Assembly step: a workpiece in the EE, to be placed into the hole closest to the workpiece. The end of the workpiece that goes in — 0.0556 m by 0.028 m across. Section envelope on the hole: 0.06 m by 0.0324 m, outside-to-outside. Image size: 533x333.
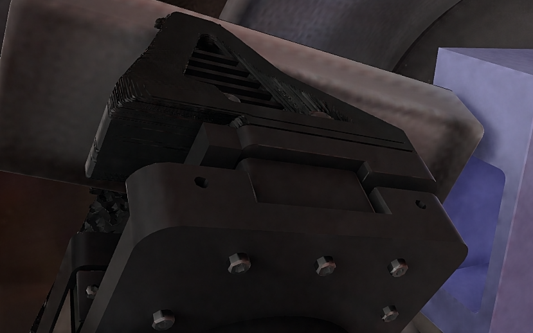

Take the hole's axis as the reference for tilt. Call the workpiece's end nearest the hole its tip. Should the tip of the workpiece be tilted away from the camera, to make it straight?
Yes

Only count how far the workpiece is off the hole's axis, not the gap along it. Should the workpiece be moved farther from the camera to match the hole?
Yes

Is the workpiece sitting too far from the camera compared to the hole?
No

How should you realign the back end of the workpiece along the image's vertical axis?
Tilt it down

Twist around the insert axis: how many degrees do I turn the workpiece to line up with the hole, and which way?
15°, counterclockwise

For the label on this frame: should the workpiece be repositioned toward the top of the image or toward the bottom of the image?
Bottom

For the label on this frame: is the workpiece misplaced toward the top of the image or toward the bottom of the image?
Top
